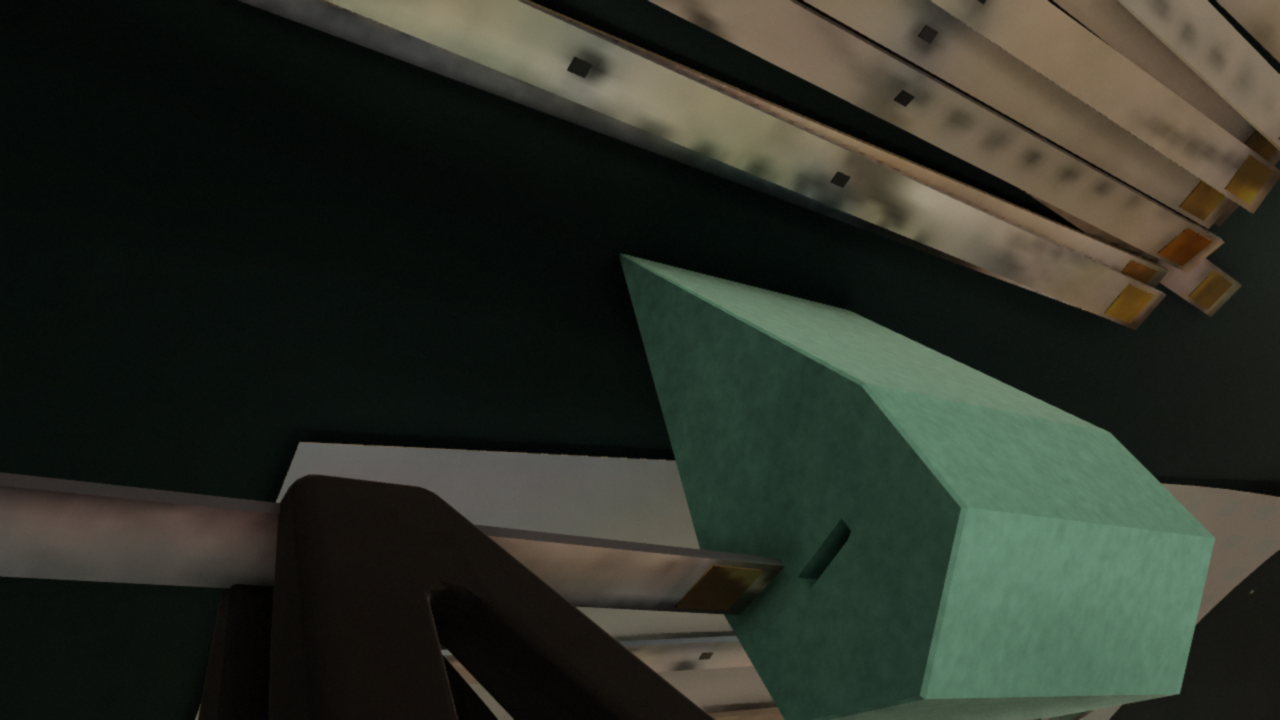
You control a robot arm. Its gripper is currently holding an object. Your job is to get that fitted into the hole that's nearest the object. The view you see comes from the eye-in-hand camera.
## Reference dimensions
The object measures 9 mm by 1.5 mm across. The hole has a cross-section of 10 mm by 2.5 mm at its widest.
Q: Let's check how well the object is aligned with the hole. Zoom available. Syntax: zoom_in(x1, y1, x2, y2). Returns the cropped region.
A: zoom_in(630, 390, 960, 720)
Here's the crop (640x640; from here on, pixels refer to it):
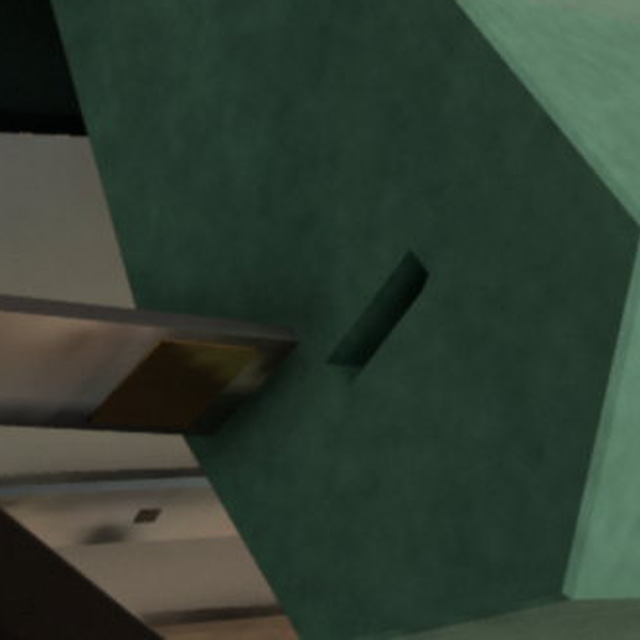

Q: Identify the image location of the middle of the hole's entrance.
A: (376, 322)

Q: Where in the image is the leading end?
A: (250, 381)

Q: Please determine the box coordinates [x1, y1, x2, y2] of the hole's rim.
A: [324, 248, 431, 394]

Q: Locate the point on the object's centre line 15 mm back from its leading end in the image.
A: (95, 369)

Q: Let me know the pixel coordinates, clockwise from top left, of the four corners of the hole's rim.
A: (410, 248), (431, 278), (343, 394), (324, 364)

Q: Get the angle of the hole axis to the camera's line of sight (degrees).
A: 44 degrees

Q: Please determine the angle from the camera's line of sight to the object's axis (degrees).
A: 37 degrees

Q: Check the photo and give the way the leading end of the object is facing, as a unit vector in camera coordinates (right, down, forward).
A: [0.68, 0.18, 0.72]

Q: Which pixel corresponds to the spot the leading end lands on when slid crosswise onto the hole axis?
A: (355, 320)

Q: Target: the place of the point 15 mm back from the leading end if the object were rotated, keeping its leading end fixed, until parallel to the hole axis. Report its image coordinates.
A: (64, 371)

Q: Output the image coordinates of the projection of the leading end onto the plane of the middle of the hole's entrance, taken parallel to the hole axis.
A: (271, 383)

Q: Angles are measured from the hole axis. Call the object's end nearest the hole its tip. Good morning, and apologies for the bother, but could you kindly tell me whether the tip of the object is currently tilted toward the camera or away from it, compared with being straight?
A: Away

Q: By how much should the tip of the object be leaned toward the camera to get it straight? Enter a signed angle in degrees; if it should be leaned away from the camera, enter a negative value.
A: 10°

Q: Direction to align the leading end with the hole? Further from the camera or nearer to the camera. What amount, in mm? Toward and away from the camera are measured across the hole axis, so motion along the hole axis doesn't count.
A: nearer, 9.0 mm

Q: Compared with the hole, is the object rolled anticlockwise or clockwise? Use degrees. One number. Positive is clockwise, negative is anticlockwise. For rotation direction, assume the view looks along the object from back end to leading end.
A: 2

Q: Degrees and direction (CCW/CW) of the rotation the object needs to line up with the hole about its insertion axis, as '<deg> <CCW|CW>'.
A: 2 CCW

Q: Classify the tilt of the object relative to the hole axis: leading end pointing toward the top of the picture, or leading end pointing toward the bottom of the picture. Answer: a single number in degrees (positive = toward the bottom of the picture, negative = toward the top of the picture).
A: 1

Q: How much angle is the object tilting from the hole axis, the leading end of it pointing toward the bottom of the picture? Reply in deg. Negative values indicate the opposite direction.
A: 1

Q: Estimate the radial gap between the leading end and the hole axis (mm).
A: 9.9 mm
